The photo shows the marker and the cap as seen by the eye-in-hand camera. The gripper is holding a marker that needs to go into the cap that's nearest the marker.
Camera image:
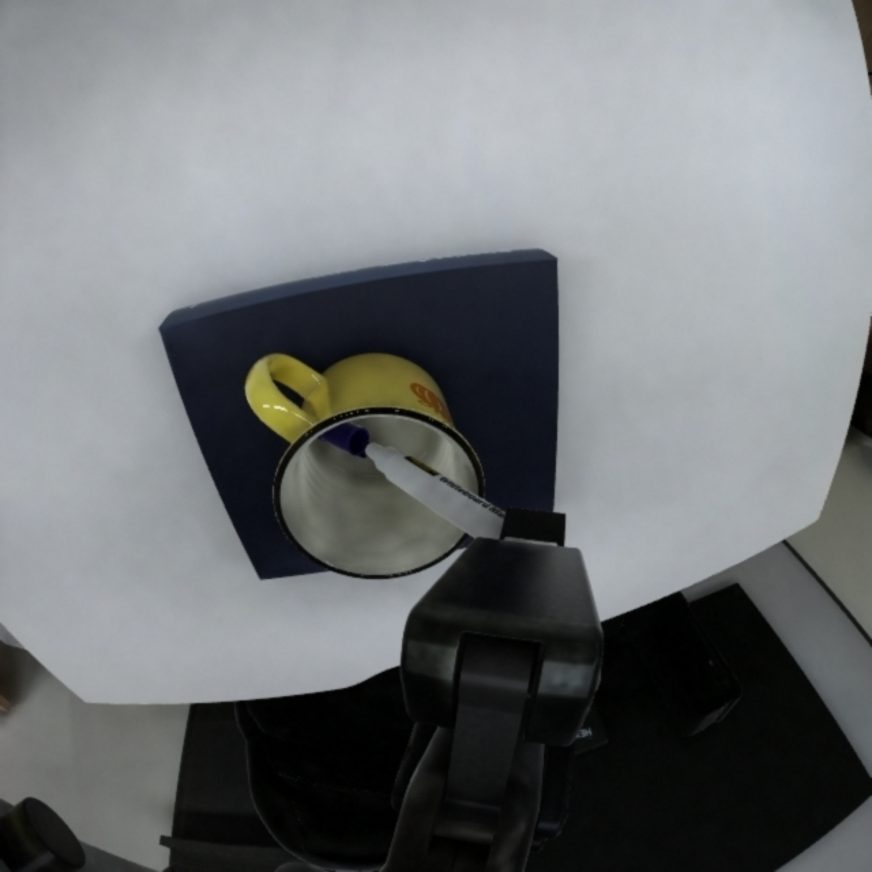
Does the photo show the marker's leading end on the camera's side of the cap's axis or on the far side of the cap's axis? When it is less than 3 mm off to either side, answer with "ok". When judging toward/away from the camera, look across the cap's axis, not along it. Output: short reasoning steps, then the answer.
Leading end at (362, 443), cap at (358, 441)
Gap along the axis ≈ 7.4 mm
Pushed straight in, it lands at (353, 439)
Its miss has a component of 6.2 px towards the camera
Scale that way ≈ 1.32 px/mm
Offset = 6.2 / 1.32 = 4.7 mm
Answer: Camera's side

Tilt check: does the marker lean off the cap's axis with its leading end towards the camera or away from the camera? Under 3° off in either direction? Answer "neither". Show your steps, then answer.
If it were straight, the marker would be seen about 48° from end-on
It's seen about 42° from end-on
Its rear end leans 48 - 42 = 6° towards the camera, so its leading end points away from the camera
Answer: Away

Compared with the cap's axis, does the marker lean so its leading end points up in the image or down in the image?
Up
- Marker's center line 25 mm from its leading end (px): (392, 463)
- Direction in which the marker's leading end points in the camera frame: [-0.67, -0.36, 0.65]
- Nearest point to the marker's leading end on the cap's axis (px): (368, 445)
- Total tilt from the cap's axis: 8°
